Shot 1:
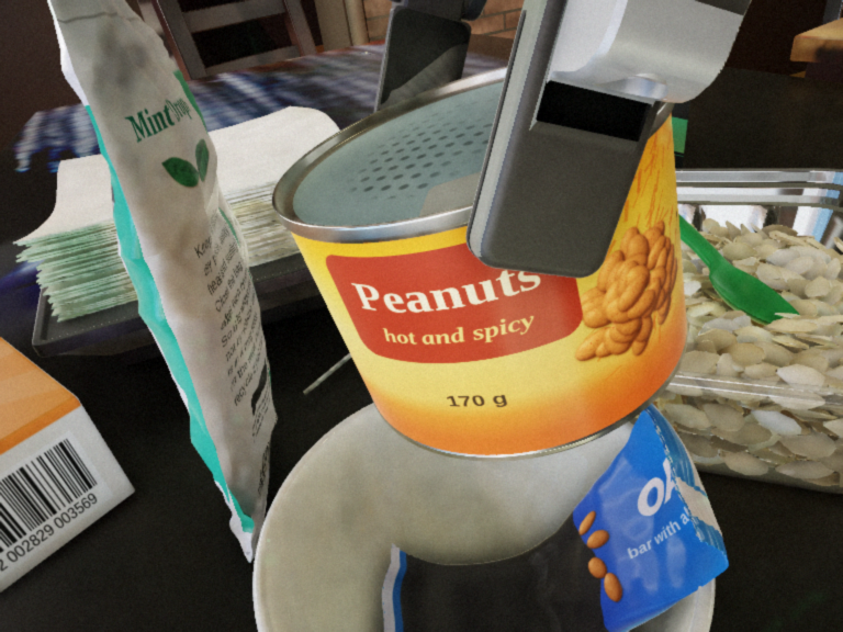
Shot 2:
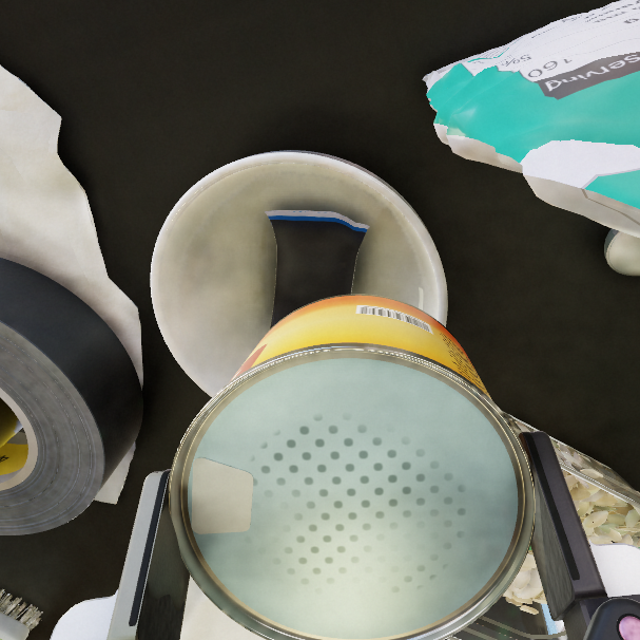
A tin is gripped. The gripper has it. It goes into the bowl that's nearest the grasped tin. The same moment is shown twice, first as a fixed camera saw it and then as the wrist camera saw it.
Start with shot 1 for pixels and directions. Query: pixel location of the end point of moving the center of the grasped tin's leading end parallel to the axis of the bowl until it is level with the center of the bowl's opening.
[522, 431]
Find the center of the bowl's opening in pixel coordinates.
[471, 517]
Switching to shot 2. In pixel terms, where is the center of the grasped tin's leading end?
[359, 412]
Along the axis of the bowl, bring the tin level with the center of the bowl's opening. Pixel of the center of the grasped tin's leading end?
[364, 363]
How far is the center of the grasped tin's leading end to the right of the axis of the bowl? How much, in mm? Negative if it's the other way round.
30.1
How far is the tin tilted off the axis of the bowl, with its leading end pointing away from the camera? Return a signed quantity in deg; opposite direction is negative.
10
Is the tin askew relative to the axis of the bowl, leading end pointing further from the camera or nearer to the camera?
further
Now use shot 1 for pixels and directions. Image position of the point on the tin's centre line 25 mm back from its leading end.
[495, 260]
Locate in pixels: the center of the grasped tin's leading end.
[517, 338]
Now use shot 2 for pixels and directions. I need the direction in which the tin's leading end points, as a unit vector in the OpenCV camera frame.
[0.00, -0.32, 0.95]
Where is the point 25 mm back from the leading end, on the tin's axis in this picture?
[357, 448]
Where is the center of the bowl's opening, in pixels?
[298, 313]
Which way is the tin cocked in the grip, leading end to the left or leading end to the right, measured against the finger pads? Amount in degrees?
2 degrees right
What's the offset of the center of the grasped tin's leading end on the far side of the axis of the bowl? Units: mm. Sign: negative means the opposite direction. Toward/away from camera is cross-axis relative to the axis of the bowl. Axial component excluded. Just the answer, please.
15.3
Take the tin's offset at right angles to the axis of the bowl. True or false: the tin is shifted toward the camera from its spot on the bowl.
False
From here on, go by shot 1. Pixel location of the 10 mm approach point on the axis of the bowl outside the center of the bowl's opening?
[467, 492]
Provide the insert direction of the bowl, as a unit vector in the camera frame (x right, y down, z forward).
[0.13, 0.83, 0.55]
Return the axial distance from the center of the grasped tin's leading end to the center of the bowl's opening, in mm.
35.2
